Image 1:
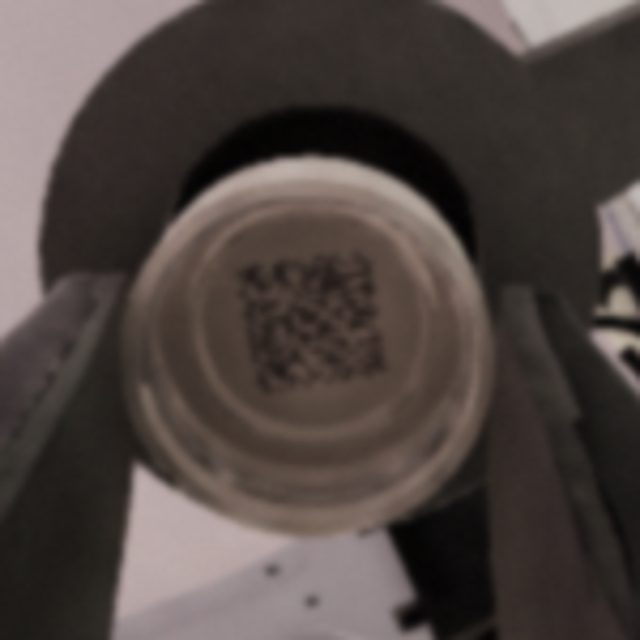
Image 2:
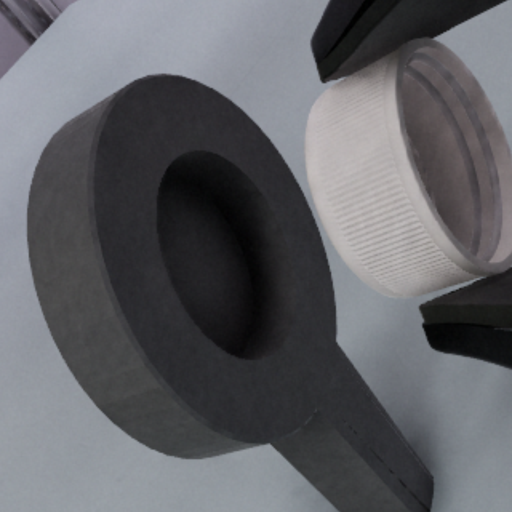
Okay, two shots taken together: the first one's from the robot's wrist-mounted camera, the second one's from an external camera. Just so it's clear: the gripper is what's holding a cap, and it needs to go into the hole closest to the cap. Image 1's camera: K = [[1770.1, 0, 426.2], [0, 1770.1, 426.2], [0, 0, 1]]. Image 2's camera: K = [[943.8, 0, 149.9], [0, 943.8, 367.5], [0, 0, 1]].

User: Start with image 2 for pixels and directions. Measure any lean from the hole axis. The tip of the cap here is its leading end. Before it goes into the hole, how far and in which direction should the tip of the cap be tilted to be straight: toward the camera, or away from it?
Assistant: 2.8° toward the camera
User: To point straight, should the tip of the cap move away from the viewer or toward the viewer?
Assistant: toward
